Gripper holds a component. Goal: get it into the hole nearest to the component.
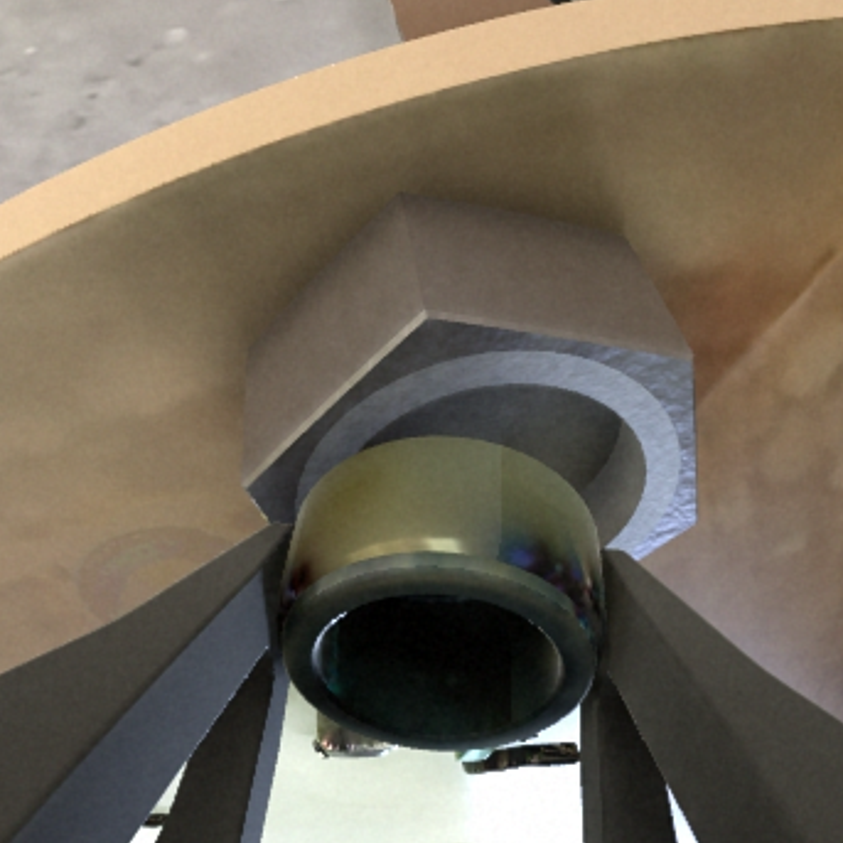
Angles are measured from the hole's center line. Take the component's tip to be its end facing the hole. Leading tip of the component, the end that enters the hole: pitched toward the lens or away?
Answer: Away

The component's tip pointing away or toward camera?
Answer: away

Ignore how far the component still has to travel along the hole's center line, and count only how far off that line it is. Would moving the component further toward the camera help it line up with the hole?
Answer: Yes

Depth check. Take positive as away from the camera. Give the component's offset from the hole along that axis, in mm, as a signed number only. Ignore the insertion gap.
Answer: +1.1

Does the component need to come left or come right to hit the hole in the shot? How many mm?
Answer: Right, 6.4 mm

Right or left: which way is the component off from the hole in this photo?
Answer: It's off to the left.

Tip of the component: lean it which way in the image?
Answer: Left
